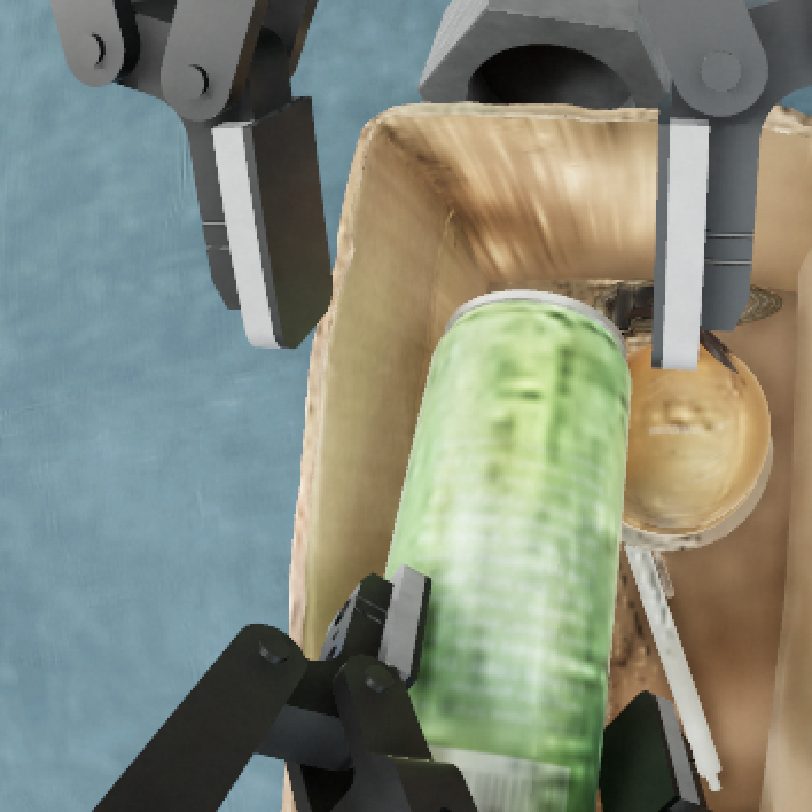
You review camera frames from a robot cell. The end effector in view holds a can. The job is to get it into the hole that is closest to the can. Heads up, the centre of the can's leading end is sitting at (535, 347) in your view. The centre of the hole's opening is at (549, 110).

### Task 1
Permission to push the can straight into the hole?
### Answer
Not yet. Tilt the can's rear end 5° away from the camera, pivoting on its leading end. Shift the can 8.5 mm left and 4.3 mm toward the camera. Then slide it straight in.
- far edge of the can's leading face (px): (526, 394)
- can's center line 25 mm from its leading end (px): (524, 422)
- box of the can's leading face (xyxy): [445, 290, 626, 396]
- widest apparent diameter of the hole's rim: 171 px
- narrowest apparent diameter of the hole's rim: 122 px
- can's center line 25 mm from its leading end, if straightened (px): (522, 425)
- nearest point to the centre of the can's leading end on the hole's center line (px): (507, 335)
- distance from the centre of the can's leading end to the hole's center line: 9.6 mm
